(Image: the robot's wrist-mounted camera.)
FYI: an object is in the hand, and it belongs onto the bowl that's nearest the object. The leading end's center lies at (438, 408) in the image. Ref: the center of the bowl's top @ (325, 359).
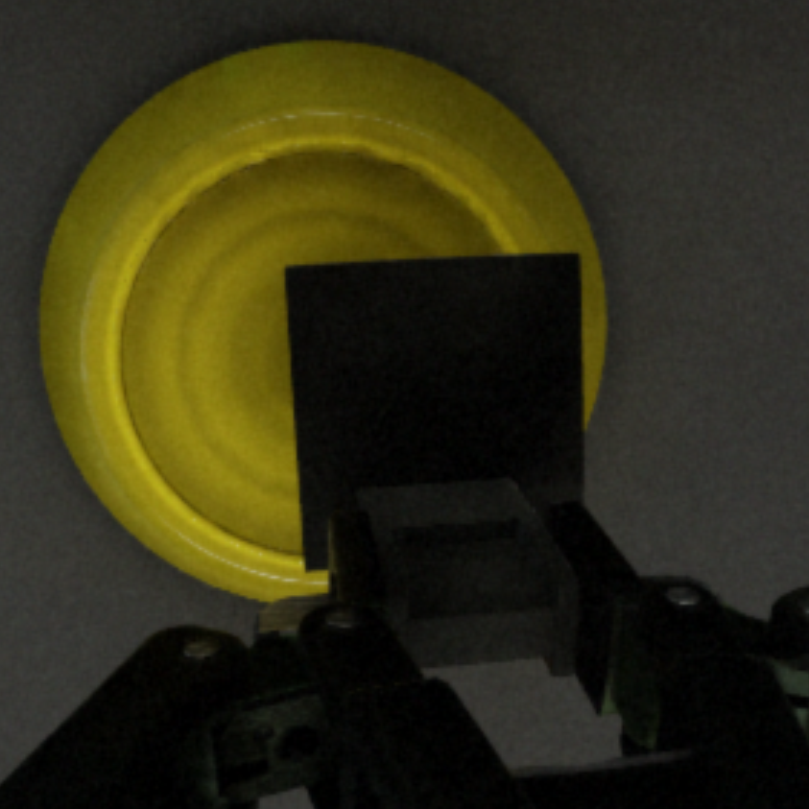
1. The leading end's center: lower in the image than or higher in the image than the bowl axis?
lower
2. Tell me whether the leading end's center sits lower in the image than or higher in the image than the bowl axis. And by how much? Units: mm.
lower, 4.0 mm
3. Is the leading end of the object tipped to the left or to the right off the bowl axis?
left
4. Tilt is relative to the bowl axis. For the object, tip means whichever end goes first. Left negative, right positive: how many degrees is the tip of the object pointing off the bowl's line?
-2°
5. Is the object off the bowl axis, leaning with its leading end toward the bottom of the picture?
no
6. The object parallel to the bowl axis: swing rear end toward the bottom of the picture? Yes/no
no
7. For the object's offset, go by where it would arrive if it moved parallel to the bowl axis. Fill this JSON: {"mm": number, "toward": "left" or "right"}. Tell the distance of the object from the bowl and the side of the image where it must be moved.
{"mm": 22.4, "toward": "left"}
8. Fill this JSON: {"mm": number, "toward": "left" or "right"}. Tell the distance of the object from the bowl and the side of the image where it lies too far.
{"mm": 22.4, "toward": "right"}
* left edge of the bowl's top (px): (79, 361)
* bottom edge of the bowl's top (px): (324, 593)
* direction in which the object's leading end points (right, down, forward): [-0.03, -0.31, 0.95]
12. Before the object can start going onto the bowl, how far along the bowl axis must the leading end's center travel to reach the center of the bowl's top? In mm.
Can't tell exactly when looking along the axis: roughly 23 to 47 mm. A side view would settle it.
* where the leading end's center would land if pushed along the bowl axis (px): (418, 376)
